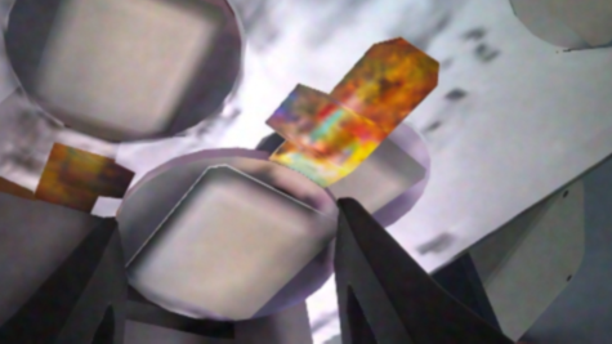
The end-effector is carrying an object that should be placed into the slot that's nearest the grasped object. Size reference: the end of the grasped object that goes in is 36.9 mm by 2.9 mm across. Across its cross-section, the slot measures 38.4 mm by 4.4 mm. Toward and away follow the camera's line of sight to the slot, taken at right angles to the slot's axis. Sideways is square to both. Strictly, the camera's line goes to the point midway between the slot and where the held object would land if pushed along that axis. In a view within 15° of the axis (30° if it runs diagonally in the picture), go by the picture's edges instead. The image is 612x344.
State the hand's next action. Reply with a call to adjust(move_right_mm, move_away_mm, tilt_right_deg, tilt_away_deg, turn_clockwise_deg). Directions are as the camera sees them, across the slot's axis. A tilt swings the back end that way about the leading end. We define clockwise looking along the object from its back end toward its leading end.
adjust(-2.8, 0.0, -4, -3, -5)
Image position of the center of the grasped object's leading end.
[172, 306]
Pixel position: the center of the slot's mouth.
[149, 314]
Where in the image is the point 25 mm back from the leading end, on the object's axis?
[241, 231]
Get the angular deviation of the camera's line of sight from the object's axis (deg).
44
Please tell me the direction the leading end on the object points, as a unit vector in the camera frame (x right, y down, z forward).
[-0.55, 0.68, 0.48]
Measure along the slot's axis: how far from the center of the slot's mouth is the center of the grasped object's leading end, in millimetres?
5.9 mm
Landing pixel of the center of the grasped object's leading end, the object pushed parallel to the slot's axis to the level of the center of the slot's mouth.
[160, 322]
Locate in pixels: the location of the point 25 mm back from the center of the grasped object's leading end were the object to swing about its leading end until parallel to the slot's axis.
[231, 228]
